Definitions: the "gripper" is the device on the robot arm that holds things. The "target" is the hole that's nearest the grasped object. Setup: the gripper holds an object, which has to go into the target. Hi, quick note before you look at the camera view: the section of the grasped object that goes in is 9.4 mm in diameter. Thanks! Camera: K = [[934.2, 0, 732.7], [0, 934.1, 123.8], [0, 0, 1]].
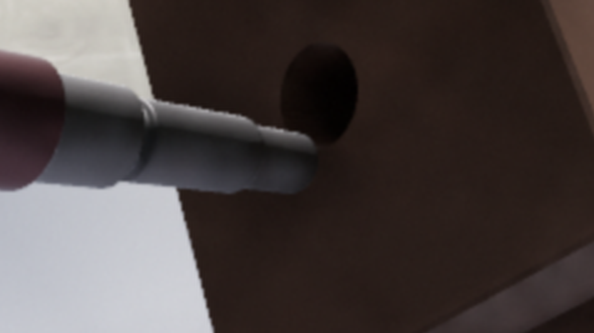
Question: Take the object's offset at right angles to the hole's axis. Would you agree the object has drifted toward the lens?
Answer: Yes

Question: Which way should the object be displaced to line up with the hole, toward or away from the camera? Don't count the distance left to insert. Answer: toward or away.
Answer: away

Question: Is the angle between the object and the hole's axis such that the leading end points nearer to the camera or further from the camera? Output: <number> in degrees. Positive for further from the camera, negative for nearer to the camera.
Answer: 0.1

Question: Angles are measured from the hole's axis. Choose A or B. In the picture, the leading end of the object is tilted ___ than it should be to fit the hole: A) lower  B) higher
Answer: A

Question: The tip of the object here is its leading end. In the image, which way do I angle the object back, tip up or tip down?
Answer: Tip up
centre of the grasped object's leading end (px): (300, 164)
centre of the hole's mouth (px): (318, 95)
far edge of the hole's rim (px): (280, 92)
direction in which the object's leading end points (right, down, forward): [0.42, 0.16, 0.90]
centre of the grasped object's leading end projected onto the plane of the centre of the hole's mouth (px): (320, 165)
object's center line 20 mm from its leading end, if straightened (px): (150, 157)
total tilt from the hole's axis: 4.6 degrees
